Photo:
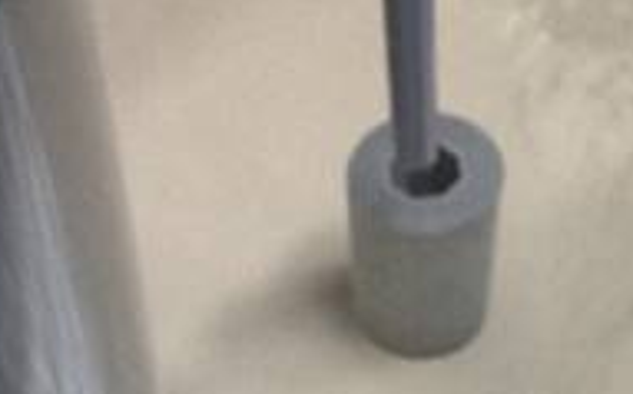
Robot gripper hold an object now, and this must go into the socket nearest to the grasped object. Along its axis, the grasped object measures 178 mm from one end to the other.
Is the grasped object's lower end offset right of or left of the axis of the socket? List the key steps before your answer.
Bottom at (415, 158), socket at (424, 170)
Gap along the axis ≈ 15.8 mm
Pushed straight in, it lands at (414, 222)
Its miss has a component of 9.3 px left
Scale that way ≈ 5.98 px/mm
Offset = 9.3 / 5.98 = 1.6 mm
Answer: Left
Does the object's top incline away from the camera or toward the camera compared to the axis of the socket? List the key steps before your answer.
Bottom at (415, 158)
20 mm back along its center line: (410, 59)
If it were straight, that would be at (417, 64)
The difference has a component of 4.8 px away from the camera
At about 5.21 px/mm, that's 4.8 / 5.21 = 0.9 mm
Its top leans asin(0.9 / 20) = 3° that way, so its bottom points toward the camera
Answer: Away
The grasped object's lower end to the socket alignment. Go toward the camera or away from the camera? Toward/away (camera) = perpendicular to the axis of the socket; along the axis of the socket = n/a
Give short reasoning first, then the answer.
Bottom at (415, 158), socket at (424, 170)
Gap along the axis ≈ 15.8 mm
Pushed straight in, it lands at (414, 222)
Its miss has a component of 51.6 px toward the camera
Scale that way ≈ 4.66 px/mm
Offset = 51.6 / 4.66 = 11.1 mm
Answer: Away
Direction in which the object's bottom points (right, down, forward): [0.17, 0.51, 0.84]
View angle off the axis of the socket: 40 degrees
